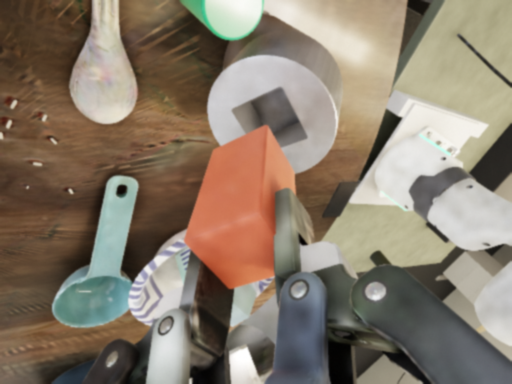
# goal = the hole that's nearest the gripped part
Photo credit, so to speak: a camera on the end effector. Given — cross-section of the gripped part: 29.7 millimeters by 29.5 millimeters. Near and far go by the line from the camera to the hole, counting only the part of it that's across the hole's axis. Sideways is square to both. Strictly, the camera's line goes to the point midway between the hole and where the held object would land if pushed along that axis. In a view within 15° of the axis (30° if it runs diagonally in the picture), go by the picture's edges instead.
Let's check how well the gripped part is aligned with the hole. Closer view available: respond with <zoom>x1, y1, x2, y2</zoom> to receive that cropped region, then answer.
<zoom>100, 20, 390, 310</zoom>
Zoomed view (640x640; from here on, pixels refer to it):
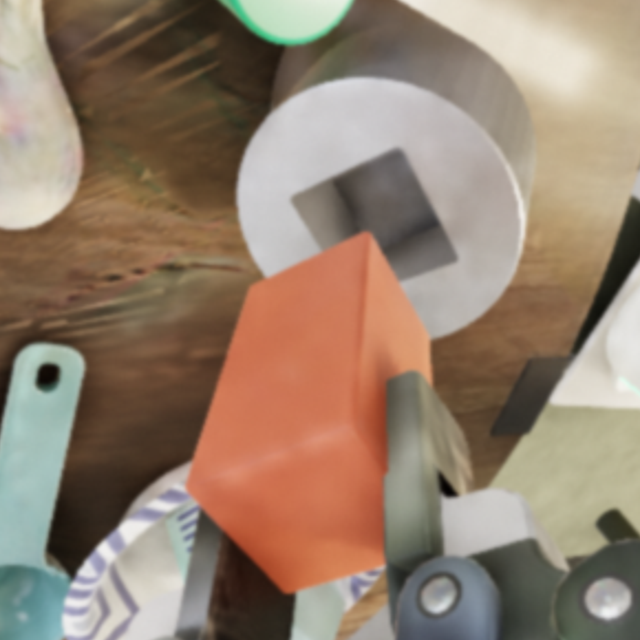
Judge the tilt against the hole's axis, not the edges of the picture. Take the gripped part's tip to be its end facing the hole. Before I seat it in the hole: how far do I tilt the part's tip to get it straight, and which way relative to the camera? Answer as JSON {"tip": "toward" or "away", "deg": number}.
{"tip": "toward", "deg": 8}
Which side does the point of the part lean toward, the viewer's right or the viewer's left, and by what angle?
The viewer's left, 9°
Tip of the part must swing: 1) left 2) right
2
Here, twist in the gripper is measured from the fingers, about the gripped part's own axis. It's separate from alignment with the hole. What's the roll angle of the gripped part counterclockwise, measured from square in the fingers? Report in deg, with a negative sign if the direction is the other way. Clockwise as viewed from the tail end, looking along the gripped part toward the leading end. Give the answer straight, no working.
0
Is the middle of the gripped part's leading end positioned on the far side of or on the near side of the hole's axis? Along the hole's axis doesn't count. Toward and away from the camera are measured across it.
far side
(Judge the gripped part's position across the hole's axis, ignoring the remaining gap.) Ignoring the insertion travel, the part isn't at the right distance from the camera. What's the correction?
Bring it closer to the camera.
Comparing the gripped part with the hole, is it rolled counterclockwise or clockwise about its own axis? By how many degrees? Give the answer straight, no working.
clockwise, 1 degree
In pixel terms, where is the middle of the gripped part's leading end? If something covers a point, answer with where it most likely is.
[340, 311]
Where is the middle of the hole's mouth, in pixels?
[373, 229]
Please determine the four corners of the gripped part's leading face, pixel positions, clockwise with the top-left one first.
[247, 284], [369, 227], [431, 336], [316, 382]
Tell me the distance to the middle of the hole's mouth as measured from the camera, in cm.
18.0 cm
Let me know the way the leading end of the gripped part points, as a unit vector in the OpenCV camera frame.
[0.07, -0.62, 0.78]
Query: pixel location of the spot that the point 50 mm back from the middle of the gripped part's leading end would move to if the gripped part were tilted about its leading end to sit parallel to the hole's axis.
[262, 483]
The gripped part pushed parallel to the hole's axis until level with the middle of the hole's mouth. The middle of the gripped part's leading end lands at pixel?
[374, 237]
